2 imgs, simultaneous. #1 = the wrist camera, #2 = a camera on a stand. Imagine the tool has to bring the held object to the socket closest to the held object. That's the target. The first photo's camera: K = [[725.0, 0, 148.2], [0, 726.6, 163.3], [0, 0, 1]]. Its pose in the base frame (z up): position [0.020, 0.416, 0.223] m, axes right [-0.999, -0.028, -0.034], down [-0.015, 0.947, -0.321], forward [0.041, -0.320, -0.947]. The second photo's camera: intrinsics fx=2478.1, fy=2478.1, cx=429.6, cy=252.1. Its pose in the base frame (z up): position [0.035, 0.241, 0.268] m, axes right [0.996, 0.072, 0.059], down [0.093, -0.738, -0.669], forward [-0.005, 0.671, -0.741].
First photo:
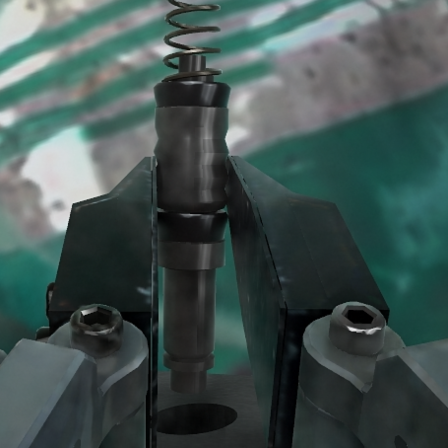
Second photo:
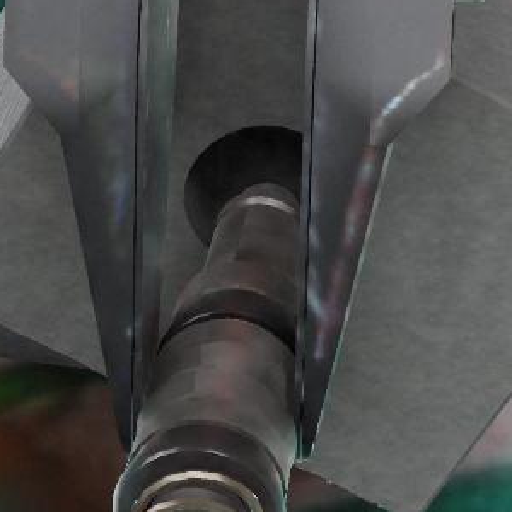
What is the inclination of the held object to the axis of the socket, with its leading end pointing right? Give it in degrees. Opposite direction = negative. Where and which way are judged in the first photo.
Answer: -7
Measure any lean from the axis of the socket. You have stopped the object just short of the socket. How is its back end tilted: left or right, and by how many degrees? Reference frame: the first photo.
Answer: Right, 7°
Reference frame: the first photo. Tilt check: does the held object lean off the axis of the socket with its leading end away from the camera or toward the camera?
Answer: Away
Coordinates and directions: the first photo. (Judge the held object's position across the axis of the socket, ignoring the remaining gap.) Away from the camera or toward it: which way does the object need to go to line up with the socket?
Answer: away
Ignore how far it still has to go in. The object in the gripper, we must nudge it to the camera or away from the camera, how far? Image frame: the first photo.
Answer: Away from the camera, 1.7 mm.
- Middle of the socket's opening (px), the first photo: (192, 418)
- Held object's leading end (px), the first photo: (188, 387)
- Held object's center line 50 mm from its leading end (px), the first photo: (191, 117)
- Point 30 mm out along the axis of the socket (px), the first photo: (175, 258)
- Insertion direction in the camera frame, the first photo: [0.10, 0.99, -0.02]
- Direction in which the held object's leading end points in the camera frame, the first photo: [-0.01, 1.00, 0.03]
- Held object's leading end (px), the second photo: (267, 212)
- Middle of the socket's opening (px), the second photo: (265, 198)
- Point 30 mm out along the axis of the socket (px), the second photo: (268, 352)
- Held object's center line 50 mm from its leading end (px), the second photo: (207, 478)
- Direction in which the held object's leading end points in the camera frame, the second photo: [0.04, -0.46, 0.89]
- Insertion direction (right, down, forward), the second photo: [-0.07, -0.50, 0.86]
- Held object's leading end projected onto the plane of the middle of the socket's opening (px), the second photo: (267, 183)
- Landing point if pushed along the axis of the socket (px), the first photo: (191, 421)
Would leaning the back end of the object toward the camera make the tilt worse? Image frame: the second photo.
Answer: Yes
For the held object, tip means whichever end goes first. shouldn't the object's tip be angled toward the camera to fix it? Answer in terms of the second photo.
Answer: yes
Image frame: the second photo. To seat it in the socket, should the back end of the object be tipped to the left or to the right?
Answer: right
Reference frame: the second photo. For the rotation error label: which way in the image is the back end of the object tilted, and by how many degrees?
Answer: Left, 6°
